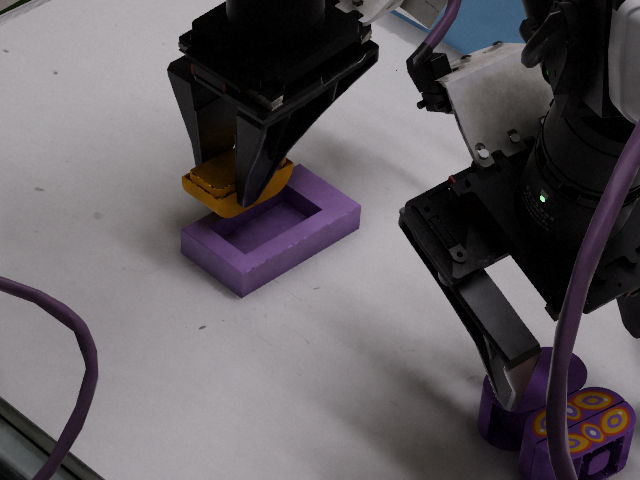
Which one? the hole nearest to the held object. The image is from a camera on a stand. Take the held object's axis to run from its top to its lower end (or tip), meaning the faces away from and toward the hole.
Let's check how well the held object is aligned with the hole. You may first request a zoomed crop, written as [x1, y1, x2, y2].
[140, 40, 410, 310]
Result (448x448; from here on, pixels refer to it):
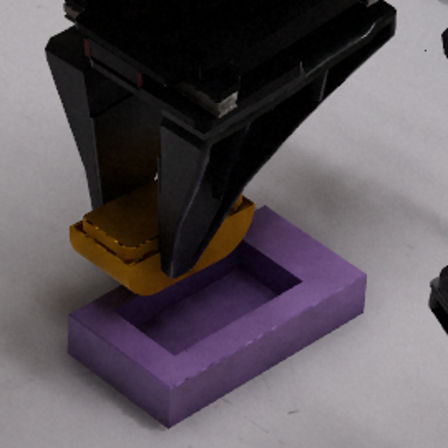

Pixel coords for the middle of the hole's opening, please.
[208, 295]

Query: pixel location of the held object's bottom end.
[159, 256]

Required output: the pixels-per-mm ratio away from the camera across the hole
1.7

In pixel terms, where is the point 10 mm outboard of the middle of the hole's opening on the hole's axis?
[209, 274]

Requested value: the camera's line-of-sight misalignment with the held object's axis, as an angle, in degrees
53°

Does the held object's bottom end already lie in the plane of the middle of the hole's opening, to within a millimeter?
No

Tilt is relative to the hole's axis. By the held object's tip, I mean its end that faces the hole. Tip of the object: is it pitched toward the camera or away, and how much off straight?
Toward, 2°

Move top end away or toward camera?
toward

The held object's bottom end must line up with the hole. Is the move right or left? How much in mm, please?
Right, 19 mm

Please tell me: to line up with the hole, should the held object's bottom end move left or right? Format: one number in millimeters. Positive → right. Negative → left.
19

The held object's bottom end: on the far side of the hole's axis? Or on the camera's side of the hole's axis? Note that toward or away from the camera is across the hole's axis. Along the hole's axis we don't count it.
Far side

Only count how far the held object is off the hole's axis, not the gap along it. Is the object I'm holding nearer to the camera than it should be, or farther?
It's farther than it should be.

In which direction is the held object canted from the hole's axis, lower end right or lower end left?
Left

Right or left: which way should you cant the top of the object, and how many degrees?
Left, 2 degrees
